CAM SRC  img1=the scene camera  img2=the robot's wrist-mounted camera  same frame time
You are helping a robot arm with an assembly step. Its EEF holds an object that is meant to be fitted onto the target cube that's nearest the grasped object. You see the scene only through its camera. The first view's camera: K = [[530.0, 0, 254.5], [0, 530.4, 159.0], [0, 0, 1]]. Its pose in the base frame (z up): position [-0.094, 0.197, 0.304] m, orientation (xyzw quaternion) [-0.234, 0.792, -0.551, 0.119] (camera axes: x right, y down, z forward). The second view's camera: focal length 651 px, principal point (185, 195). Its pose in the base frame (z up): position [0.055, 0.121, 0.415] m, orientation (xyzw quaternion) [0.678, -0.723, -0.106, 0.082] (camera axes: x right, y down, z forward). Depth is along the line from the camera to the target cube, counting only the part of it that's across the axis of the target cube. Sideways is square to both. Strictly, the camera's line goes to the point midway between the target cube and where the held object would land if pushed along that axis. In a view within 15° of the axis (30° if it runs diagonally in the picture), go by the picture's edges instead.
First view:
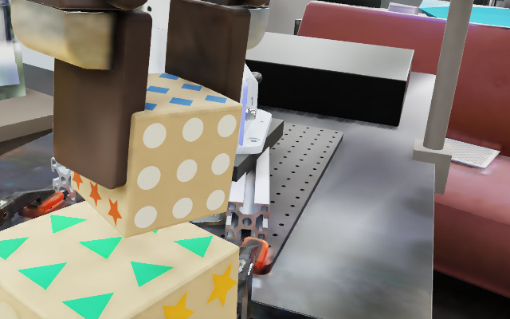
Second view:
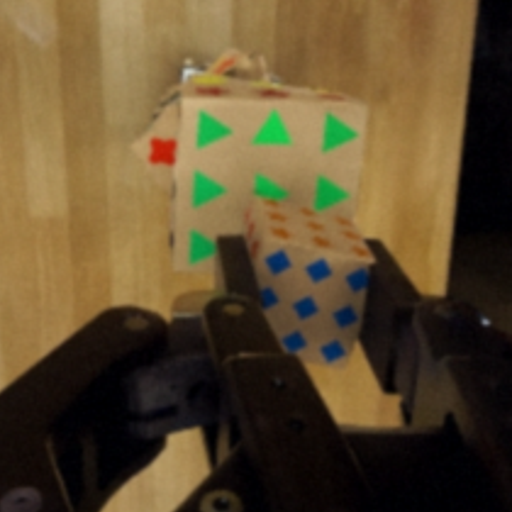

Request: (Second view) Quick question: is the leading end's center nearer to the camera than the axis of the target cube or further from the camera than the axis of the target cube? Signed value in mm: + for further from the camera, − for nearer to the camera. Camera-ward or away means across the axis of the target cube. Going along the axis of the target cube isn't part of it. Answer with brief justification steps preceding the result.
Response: The second view: leading end at (286, 254), target cube at (267, 191)
The first view: leading end at (148, 200), target cube at (102, 244)
Let g be the gap along the axis, d the offset away from the second view's camera, and s the offset to the right in the second view
s ≈ -0.8 mm
In the second view it looks 18.3 mm out along the axis: 0.28 g + 0.96 d + 0.01 s = 18.3
In the first view it looks 10.5 mm out along the axis: 0.86 g - 0.25 d + 0.44 s = 10.5
Solving: g = 16.7 mm, d = 14.2 mm
Final answer: 14.2
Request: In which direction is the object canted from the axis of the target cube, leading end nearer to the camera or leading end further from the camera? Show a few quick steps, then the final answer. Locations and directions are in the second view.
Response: If it were straight, the object would be seen about 22° from end-on
It's seen about 26° from end-on
Its back end leans 26 - 22 = 4° further from the camera, so its leading end points nearer to the camera
Final answer: Nearer
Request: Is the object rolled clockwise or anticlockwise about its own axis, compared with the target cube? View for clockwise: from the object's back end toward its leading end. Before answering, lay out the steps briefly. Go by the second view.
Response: Across its leading end, its midline runs from (235, 241) to (337, 266)
Matched to the target cube, that would run from (233, 251) to (339, 256)
So it's rolled about 12° clockwise
Final answer: Clockwise
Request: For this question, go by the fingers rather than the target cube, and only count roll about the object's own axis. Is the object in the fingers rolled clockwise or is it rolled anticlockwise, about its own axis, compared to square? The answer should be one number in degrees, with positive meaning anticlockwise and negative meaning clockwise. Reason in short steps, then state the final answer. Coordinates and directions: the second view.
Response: Across its leading end, its midline runs from (235, 241) to (337, 266)
Square in the fingers, that would run from (233, 252) to (339, 255)
So it's rolled about 13° clockwise
Final answer: -13
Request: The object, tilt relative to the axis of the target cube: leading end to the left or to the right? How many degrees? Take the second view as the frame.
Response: 0 degrees
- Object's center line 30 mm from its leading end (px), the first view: (157, 89)
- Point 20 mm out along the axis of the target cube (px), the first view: (99, 178)
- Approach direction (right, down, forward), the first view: [-0.07, 0.93, 0.36]
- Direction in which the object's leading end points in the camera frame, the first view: [-0.15, 0.92, 0.37]
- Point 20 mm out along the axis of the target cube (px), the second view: (274, 211)
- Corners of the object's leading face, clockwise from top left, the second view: (251, 192), (355, 219), (319, 311), (221, 287)
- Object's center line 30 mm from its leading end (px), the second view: (306, 307)
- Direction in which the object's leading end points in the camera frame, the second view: [-0.01, -0.33, 0.94]
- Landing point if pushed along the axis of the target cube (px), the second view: (279, 234)
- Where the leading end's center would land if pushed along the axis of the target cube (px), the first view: (148, 254)
